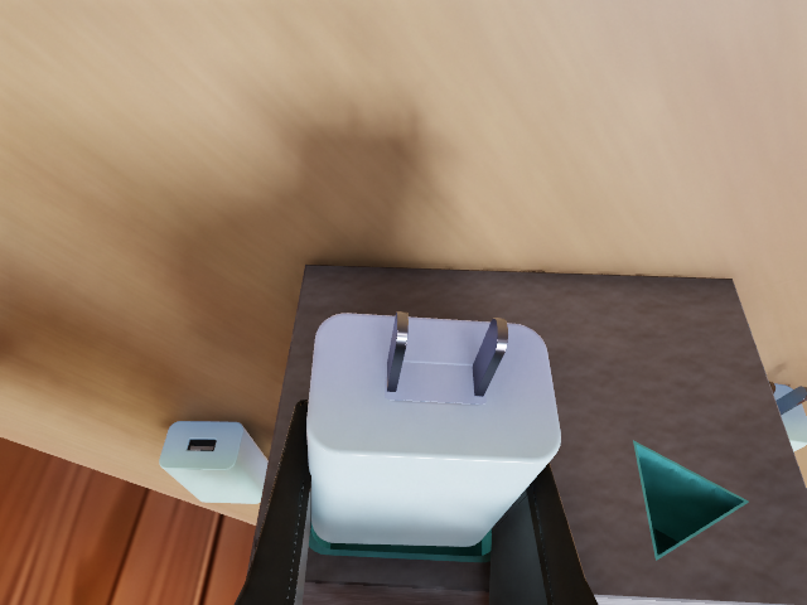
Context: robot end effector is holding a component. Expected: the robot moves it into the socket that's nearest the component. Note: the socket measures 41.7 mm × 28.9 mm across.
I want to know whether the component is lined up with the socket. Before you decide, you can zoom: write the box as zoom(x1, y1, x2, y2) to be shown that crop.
zoom(140, 215, 530, 605)
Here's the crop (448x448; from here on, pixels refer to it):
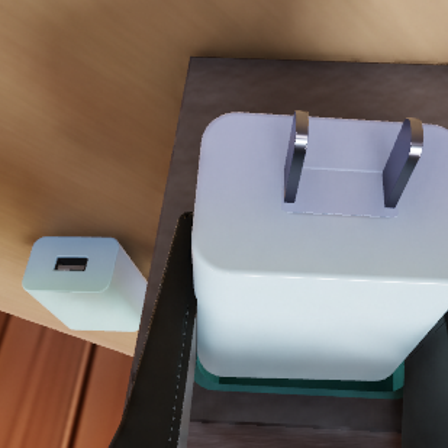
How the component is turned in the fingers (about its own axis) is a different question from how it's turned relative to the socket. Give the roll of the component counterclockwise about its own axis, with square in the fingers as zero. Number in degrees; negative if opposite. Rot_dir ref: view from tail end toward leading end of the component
-1
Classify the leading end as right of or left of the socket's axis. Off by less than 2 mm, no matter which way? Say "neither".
neither
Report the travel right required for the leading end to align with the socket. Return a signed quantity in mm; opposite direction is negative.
1.3
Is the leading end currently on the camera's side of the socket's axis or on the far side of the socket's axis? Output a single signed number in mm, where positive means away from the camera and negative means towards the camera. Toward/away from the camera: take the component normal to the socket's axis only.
-3.8
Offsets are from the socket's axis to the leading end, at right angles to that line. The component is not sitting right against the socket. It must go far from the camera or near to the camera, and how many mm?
Far from the camera, by 3.8 mm.
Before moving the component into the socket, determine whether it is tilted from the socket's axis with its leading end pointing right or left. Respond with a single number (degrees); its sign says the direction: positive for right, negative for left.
-7
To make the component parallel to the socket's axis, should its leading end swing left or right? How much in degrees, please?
7 degrees right
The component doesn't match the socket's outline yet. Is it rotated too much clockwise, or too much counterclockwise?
It's rotated too much counterclockwise.
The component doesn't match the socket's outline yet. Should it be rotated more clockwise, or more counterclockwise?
It should be rotated more clockwise.
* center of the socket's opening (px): (306, 311)
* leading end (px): (299, 313)
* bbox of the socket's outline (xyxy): [191, 239, 415, 393]
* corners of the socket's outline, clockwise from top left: (211, 239), (408, 247), (415, 393), (191, 382)
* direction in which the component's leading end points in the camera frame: [-0.11, 0.58, 0.81]
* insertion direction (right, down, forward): [0.01, 0.59, 0.81]
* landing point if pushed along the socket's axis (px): (299, 330)
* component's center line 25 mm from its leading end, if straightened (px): (297, 259)
